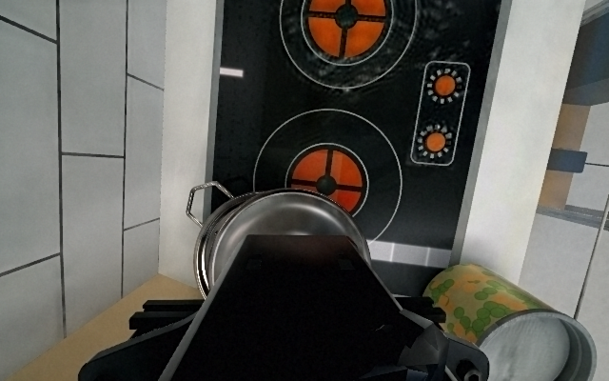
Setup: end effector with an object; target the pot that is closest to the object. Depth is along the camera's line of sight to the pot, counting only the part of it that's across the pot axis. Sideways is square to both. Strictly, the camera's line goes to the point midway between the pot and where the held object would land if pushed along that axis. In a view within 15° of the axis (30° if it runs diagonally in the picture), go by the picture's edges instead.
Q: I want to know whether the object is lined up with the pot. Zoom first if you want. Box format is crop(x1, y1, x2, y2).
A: crop(80, 1, 460, 381)
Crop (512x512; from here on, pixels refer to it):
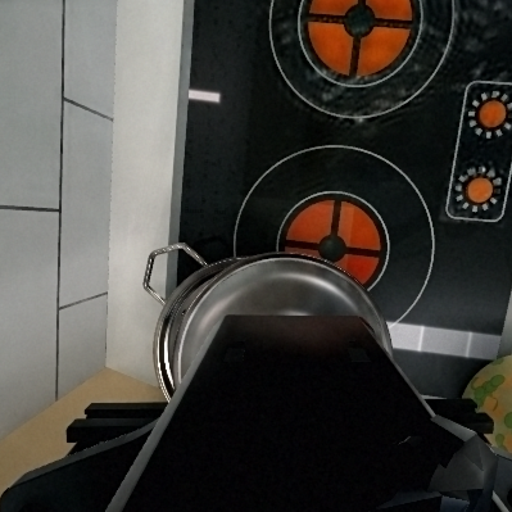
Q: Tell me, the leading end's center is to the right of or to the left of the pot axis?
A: right
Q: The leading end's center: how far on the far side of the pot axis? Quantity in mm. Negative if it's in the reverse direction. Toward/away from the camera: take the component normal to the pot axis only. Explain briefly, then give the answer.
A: Leading end at (284, 360), pot at (253, 360)
Gap along the axis ≈ 17.2 mm
Pushed straight in, it lands at (289, 344)
Its miss has a component of 28.8 px to the near side
Scale that way ≈ 2.01 px/mm
Offset = 28.8 / 2.01 = 14.3 mm
Answer: -14.3
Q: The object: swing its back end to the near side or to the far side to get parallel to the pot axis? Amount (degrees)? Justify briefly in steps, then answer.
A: Leading end at (284, 360)
10 mm back along its center line: (285, 367)
If it were straight, that would be at (281, 372)
The difference has a component of 5.9 px to the near side
At about 2.46 px/mm, that's 5.9 / 2.46 = 2.4 mm
Its back end leans asin(2.4 / 10) = 14° that way, so its leading end points to the far side
Answer: 14° to the far side
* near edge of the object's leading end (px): (324, 259)
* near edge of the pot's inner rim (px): (289, 270)
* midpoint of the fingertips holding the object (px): (285, 355)
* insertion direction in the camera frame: [0.08, -0.12, 0.99]
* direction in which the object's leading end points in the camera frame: [-0.06, 0.08, 0.99]
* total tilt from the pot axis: 14°
